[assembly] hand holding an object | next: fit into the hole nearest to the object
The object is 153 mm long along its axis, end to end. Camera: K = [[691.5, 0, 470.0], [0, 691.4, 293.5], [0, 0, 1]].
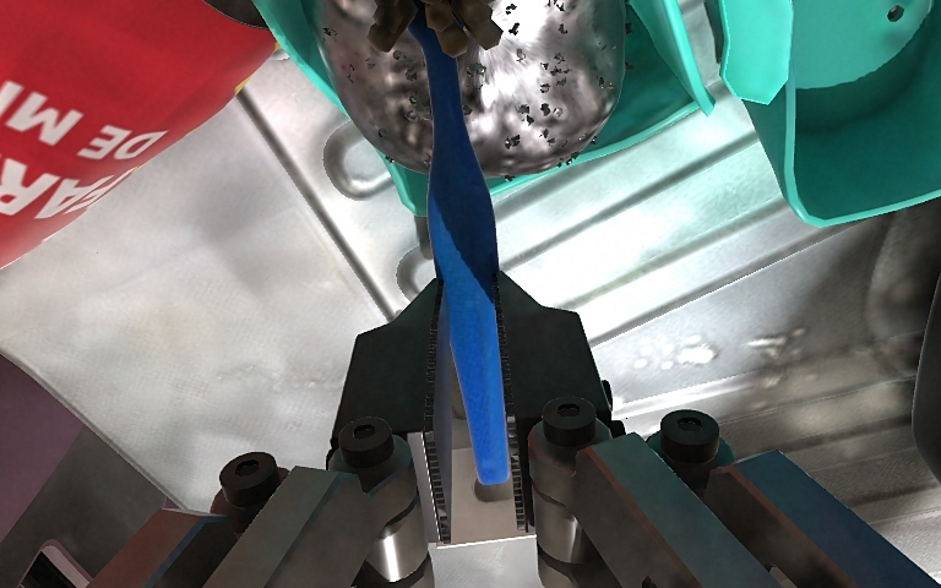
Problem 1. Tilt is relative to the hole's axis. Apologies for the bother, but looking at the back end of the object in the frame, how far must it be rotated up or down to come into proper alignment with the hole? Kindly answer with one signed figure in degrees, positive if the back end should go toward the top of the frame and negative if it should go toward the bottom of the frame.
-26°
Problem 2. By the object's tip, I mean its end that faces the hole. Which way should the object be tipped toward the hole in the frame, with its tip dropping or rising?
rising
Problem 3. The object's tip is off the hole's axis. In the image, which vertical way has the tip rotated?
Down
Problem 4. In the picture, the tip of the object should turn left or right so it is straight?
left
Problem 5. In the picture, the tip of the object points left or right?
right
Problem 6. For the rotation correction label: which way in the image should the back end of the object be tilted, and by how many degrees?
Right, 3°
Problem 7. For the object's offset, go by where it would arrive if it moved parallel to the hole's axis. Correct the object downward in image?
No
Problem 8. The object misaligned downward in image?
Yes
